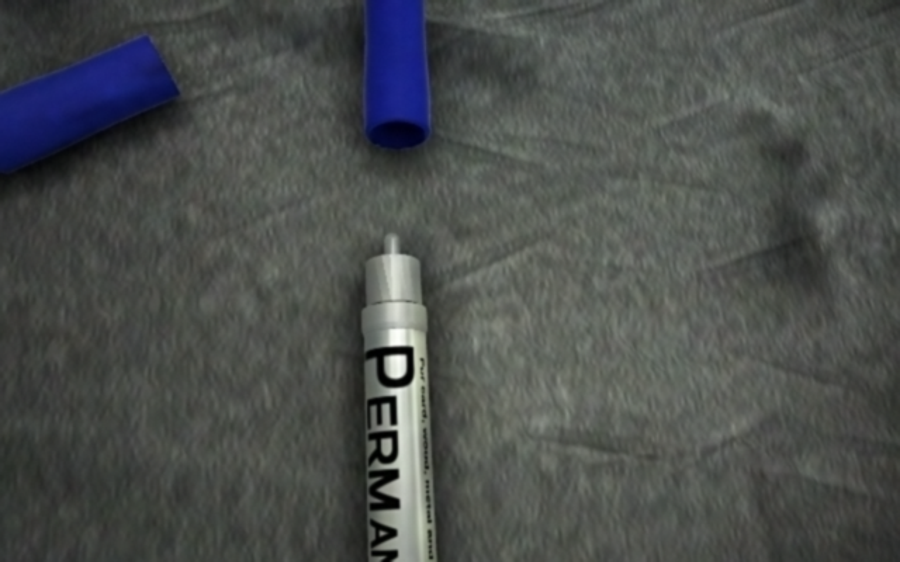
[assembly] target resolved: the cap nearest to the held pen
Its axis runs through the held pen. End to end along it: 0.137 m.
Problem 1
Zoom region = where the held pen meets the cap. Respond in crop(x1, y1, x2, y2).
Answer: crop(160, 10, 580, 430)
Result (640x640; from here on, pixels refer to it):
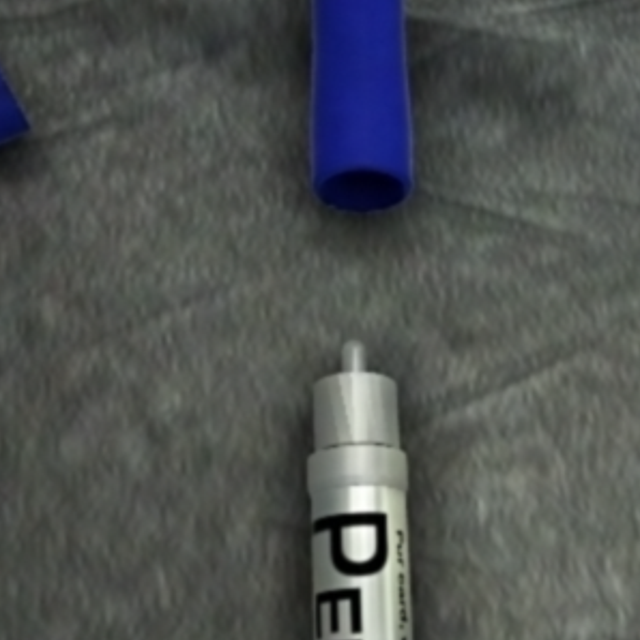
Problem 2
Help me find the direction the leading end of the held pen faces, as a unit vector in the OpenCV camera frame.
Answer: [-0.06, -0.95, 0.31]
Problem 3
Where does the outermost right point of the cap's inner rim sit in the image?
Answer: (406, 191)
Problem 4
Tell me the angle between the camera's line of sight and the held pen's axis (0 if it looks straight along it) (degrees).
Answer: 67°
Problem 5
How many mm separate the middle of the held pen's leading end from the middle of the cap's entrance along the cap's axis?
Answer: 26.0 mm
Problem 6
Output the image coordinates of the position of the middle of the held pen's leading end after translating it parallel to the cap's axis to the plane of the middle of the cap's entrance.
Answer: (350, 191)
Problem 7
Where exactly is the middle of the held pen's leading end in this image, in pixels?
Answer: (353, 340)
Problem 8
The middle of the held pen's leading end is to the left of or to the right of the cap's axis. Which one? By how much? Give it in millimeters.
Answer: Left, 2.0 mm
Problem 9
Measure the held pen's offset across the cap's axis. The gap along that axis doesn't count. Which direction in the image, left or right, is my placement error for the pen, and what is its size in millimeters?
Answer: Left, 2.0 mm
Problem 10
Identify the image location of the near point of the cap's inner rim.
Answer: (362, 169)
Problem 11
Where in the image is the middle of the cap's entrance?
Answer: (362, 191)
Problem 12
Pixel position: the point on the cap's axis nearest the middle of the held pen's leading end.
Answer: (365, 340)
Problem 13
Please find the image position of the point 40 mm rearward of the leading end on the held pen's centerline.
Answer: (362, 594)
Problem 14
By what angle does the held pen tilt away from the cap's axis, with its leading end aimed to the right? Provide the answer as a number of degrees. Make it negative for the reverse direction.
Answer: -1
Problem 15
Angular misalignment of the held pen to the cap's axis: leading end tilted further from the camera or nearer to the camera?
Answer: Further
